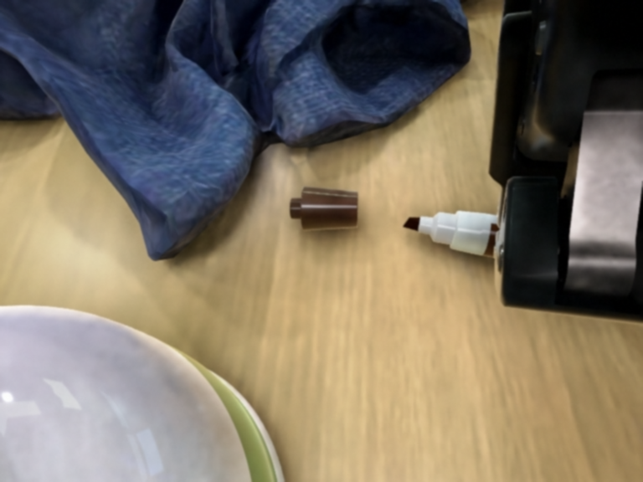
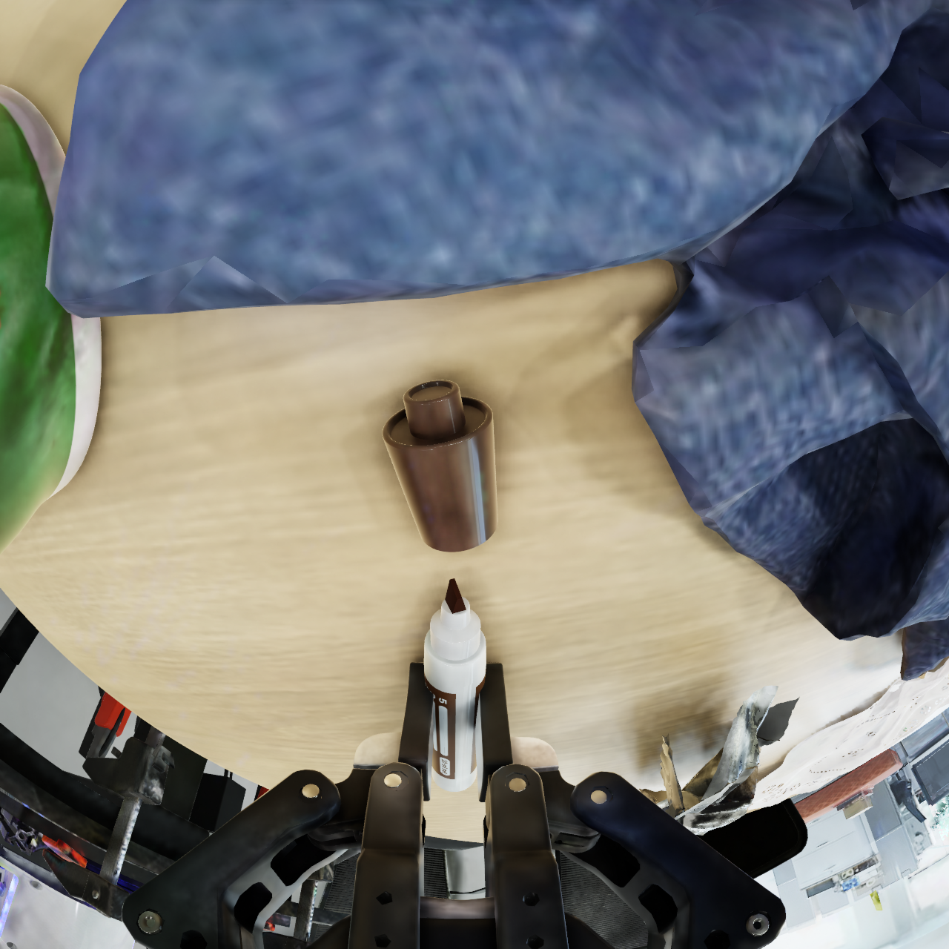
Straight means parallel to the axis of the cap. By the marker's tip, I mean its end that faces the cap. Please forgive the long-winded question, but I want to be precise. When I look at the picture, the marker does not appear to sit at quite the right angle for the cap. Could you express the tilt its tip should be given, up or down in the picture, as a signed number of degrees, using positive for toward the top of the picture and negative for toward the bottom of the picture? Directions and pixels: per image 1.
-8°

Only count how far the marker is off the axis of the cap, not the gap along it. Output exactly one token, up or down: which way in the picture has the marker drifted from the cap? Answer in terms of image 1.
down

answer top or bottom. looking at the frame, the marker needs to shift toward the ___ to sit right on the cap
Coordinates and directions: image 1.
top

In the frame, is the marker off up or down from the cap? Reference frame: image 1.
down

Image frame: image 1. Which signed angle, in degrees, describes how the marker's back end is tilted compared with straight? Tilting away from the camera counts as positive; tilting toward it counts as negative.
-7°

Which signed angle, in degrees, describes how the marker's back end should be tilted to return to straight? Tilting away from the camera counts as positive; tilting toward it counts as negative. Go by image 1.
+7°

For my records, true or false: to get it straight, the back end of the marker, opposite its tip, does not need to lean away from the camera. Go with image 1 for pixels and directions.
False
